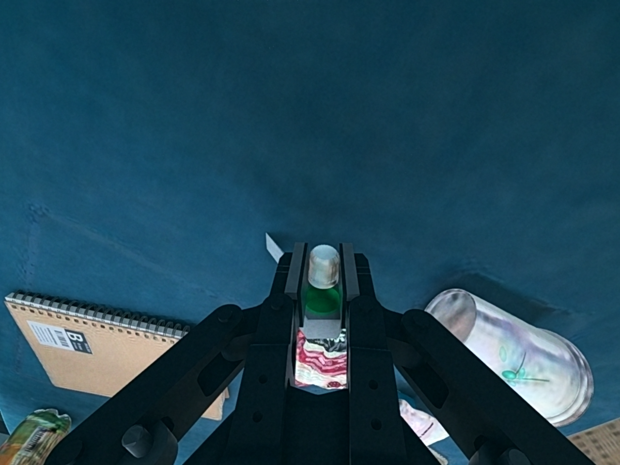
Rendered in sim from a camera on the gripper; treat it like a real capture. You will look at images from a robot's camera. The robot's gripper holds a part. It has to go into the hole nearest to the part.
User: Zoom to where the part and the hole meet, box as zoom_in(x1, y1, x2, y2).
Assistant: zoom_in(270, 240, 370, 340)
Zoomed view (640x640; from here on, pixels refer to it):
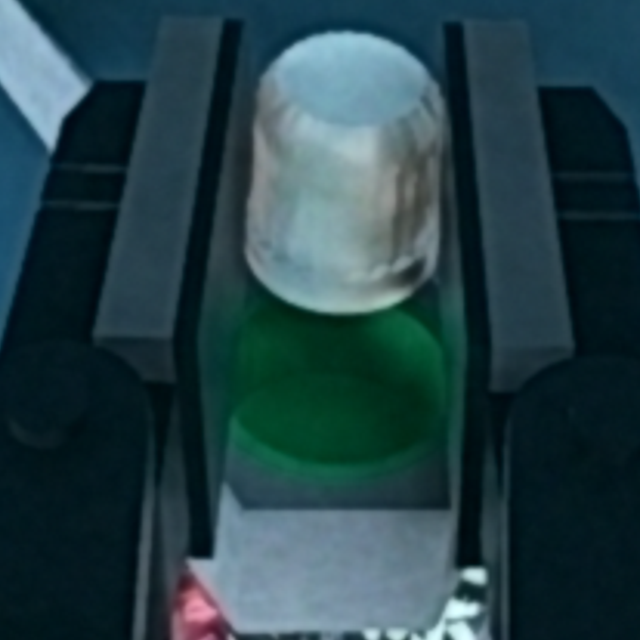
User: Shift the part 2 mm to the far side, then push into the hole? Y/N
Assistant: No. That move goes the wrong way. Move the part 2 mm to the near side. Then push it straight in.
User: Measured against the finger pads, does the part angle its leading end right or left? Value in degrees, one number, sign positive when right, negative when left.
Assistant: -3
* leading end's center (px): (341, 244)
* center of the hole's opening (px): (335, 374)
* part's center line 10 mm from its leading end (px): (347, 153)
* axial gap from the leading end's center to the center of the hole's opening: 13 mm
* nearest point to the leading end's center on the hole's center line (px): (345, 262)
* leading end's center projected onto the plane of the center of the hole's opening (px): (331, 355)
